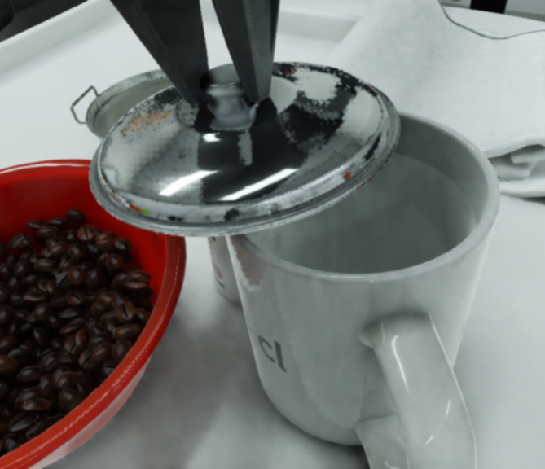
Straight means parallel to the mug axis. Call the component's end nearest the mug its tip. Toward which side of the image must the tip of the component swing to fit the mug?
Left
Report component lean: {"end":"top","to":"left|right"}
{"end":"top","to":"left"}
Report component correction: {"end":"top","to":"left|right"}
{"end":"top","to":"right"}
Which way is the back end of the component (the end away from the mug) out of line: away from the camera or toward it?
Away from the camera
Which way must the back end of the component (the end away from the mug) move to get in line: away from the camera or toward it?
Toward it
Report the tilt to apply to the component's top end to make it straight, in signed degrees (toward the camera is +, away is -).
+3.5°
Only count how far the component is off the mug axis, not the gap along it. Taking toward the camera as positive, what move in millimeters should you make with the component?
12.8 mm
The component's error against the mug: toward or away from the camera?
Away
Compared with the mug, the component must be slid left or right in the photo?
Right
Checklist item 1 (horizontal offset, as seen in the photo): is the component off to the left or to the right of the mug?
Left
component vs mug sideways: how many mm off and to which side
33.0 mm, left
